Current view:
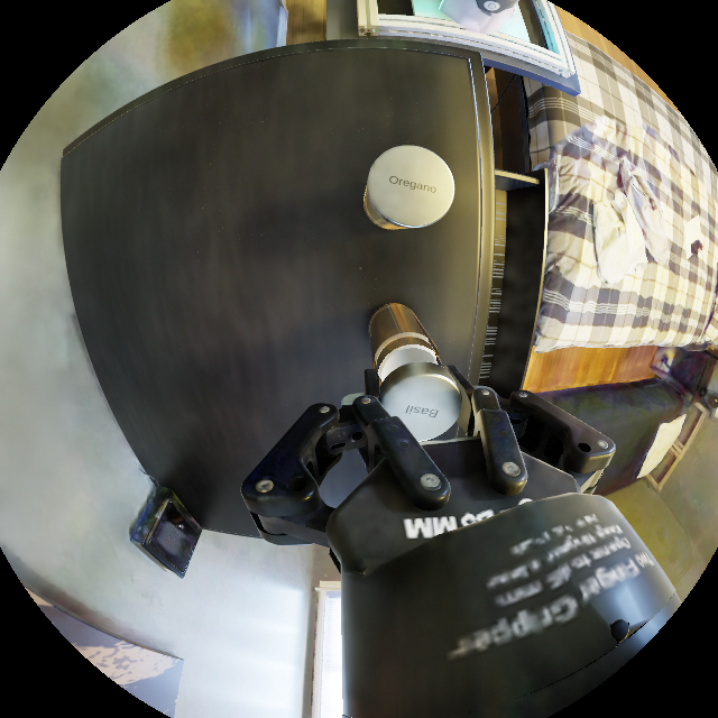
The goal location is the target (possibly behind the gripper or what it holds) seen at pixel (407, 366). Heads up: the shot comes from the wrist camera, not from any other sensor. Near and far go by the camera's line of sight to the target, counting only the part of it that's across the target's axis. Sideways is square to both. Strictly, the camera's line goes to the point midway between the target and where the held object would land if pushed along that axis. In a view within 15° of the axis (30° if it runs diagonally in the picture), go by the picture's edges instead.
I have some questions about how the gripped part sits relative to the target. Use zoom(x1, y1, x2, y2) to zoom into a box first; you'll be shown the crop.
zoom(350, 310, 510, 470)
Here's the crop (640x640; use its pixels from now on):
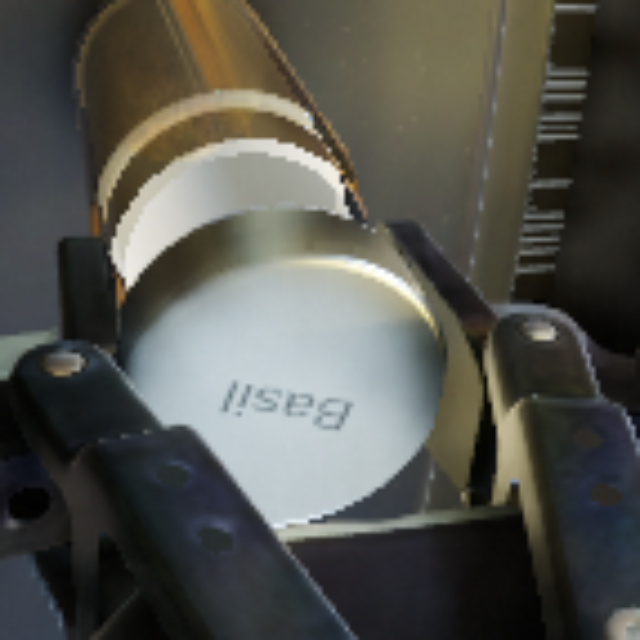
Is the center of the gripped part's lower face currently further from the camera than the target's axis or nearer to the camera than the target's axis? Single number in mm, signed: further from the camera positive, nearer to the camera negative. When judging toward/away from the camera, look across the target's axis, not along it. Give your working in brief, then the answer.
Leading end at (267, 345), target at (229, 224)
Gap along the axis ≈ 28.9 mm
Pushed straight on, it lands at (233, 246)
Its miss has a component of 21.6 px further from the camera
Scale that way ≈ 5.46 px/mm
Offset = 21.6 / 5.46 = 4.0 mm
Answer: 4.0
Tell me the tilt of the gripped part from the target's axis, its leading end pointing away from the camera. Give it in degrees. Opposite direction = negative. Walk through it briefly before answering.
Leading end at (267, 345)
10 mm back along its center line: (281, 389)
If it were straight, that would be at (281, 387)
The difference has a component of 1.2 px further from the camera
At about 6.02 px/mm, that's 1.2 / 6.02 = 0.2 mm
Its back end leans asin(0.2 / 10) = 1° that way, so its leading end points nearer to the camera
Answer: -1
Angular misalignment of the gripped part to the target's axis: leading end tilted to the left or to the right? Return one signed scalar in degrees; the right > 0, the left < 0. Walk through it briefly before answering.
Leading end at (267, 345)
10 mm back along its center line: (281, 389)
If it were straight, that would be at (281, 387)
The difference has a component of 0.6 px to the left
At about 7.66 px/mm, that's 0.6 / 7.66 = 0.1 mm
Its back end leans asin(0.1 / 10) = 1° that way, so its leading end points to the right
Answer: 1
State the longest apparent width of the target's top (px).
266
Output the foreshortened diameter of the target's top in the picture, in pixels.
233
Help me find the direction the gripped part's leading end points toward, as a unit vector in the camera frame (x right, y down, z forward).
[-0.01, -0.45, 0.89]
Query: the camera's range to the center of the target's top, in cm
17.7 cm
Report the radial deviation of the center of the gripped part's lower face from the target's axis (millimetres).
4.0
